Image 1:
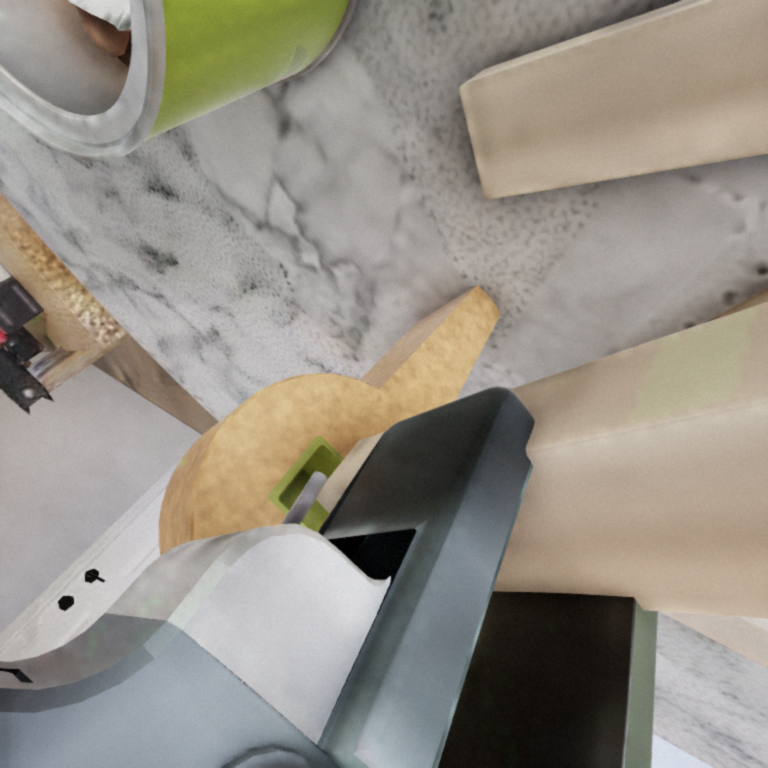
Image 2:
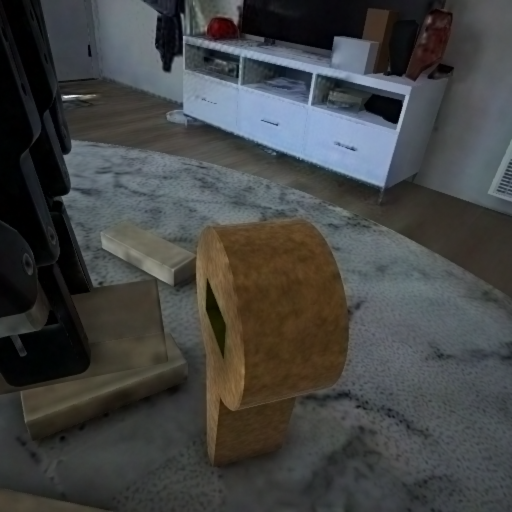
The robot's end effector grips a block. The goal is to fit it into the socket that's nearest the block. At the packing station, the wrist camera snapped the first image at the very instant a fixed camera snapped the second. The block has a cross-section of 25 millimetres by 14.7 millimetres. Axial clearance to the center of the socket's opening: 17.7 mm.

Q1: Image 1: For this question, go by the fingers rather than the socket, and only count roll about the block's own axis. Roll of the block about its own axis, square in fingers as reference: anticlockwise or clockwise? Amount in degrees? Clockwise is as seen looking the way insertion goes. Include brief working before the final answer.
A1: Across its leading end, its midline runs from (336, 466) to (420, 561)
Square in the fingers, that would run from (334, 468) to (422, 559)
So it's rolled about 2° clockwise
=> clockwise, 2°
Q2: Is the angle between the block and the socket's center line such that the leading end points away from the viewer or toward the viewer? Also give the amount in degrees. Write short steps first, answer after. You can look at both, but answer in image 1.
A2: Leading end at (379, 515)
50 mm back along its center line: (667, 478)
If it were straight, that would be at (650, 486)
The difference has a component of 20.7 px away from the viewer
At about 5.02 px/mm, that's 20.7 / 5.02 = 4.1 mm
Its back end leans asin(4.1 / 50) = 5° that way, so its leading end points toward the viewer
=> toward, 5°
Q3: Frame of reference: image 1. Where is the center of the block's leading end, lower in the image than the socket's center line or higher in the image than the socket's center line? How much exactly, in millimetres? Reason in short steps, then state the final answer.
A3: Leading end at (379, 515), socket at (342, 510)
Gap along the axis ≈ 17.7 mm
Pushed straight in, it lands at (335, 520)
Its miss has a component of 9.3 px toward the bottom of the picture
Scale that way ≈ 4.84 px/mm
Offset = 9.3 / 4.84 = 1.9 mm
=> lower, 1.9 mm
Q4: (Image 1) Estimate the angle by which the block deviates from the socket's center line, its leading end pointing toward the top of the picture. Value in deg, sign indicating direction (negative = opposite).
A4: -1
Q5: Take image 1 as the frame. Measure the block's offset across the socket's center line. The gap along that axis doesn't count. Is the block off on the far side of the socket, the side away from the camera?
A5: No
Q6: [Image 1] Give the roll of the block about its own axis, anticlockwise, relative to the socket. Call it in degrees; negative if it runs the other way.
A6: -3
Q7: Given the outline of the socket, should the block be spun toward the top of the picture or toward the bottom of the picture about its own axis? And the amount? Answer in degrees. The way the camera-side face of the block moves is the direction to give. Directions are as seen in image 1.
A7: down, 3°
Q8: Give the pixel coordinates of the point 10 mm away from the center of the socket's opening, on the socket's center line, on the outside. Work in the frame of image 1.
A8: (366, 506)
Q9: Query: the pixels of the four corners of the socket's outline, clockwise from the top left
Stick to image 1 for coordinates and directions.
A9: (321, 443), (399, 520), (364, 579), (276, 498)
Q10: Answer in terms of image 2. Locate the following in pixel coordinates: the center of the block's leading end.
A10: (162, 318)
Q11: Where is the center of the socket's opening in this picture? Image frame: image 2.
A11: (214, 316)
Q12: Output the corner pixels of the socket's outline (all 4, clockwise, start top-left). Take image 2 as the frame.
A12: (206, 276), (226, 325), (223, 360), (205, 309)
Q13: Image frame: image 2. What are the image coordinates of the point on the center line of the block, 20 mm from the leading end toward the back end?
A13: (97, 329)
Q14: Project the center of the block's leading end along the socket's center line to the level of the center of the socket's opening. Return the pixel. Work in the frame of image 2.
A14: (215, 310)
